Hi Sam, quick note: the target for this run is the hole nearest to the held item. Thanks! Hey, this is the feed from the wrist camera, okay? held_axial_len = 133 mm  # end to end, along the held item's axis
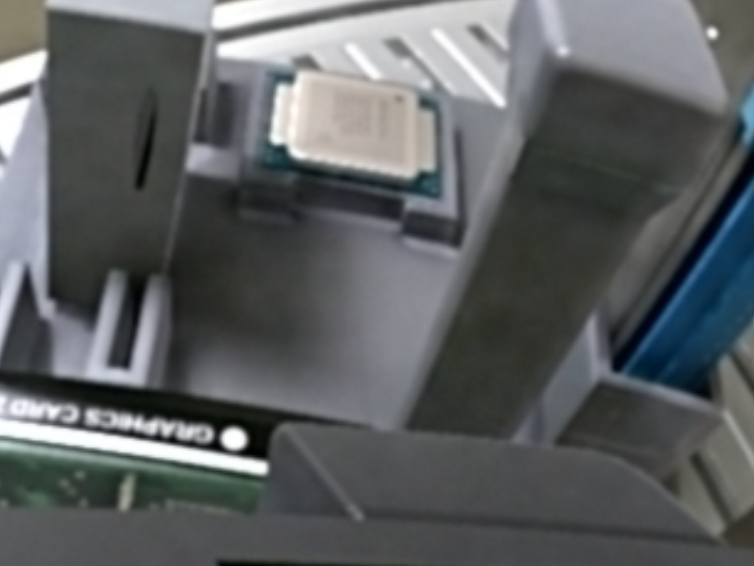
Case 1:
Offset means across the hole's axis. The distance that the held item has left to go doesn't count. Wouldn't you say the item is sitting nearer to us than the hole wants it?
No

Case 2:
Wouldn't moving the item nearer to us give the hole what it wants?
Yes

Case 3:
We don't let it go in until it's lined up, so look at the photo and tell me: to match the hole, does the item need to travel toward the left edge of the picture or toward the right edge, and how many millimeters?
Toward the left edge, 11.7 mm

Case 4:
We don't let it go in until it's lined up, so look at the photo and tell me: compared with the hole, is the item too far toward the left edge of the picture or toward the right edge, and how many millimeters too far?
Toward the right edge, 11.7 mm
